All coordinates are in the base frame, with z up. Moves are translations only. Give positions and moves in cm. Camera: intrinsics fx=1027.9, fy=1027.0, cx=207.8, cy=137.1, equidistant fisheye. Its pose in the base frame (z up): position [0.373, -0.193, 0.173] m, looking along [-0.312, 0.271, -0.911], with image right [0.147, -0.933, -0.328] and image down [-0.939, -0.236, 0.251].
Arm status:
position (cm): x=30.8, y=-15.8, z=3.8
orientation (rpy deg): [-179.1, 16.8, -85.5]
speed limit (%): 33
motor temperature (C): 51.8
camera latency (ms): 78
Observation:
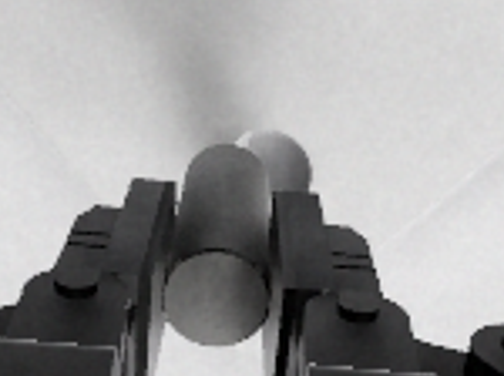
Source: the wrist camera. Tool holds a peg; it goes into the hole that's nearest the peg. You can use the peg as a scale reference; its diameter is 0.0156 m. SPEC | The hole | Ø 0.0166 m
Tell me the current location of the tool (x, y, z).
x=30.8, y=-15.8, z=3.8

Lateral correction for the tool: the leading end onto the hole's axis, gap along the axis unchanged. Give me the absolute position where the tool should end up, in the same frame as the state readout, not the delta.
x=30.8, y=-16.3, z=3.8

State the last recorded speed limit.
33%
